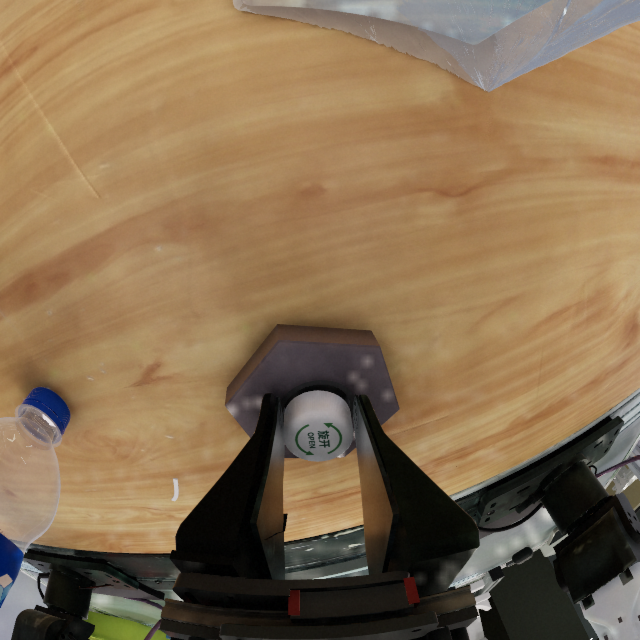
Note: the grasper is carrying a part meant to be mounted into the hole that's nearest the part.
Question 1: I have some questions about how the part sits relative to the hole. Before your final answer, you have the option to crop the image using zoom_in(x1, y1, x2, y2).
zoom_in(230, 350, 380, 500)
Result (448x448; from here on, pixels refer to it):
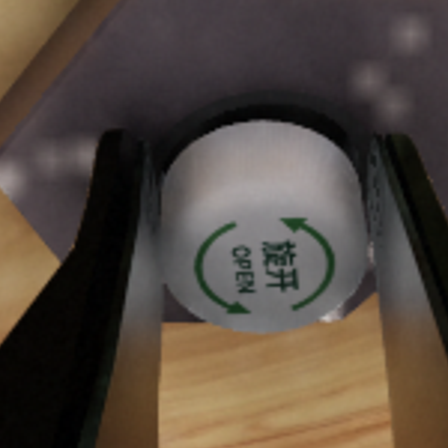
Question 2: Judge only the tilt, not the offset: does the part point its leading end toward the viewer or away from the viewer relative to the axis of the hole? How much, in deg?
7.1 degrees away
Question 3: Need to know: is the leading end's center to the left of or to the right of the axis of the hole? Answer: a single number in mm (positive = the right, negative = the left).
-1
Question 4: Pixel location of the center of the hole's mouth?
(260, 180)
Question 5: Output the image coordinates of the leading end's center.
(261, 201)
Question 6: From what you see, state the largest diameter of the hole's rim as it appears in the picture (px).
200
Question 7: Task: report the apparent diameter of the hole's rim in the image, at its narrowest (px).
141
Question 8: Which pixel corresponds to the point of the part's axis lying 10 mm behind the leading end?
(263, 244)
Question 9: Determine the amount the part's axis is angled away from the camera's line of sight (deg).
39.3
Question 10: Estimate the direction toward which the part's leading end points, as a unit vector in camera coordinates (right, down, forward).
[-0.04, -0.38, 0.93]
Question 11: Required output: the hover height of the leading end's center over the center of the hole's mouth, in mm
5
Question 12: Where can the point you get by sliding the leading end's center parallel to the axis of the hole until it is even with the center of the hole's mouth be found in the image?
(256, 180)
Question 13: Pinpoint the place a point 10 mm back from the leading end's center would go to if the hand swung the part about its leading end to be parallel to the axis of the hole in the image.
(271, 248)
